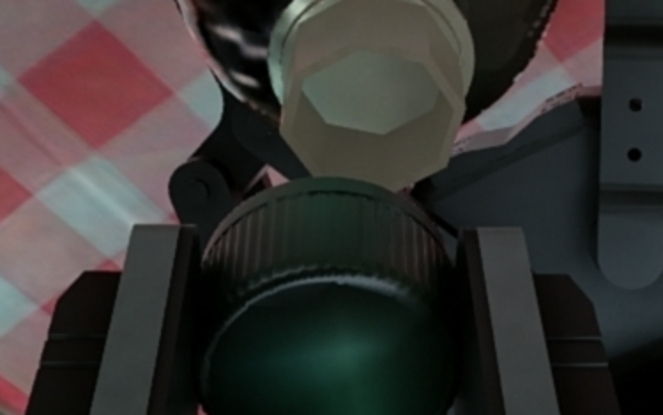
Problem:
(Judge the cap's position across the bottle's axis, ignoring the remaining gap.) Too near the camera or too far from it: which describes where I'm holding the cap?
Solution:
Too far from it.
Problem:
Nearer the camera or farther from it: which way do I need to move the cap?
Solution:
Nearer the camera.
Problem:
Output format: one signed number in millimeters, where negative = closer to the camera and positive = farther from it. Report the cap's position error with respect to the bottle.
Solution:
6.0
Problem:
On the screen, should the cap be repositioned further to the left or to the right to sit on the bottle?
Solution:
It should be repositioned further to the right.
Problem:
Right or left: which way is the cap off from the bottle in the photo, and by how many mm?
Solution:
Left, 5.4 mm
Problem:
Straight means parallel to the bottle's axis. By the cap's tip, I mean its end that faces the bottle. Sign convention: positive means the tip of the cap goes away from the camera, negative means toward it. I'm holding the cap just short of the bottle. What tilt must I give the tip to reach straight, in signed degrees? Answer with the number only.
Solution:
-3
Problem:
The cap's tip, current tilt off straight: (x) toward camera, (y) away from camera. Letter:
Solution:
y
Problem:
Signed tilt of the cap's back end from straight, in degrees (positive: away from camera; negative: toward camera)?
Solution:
-3°
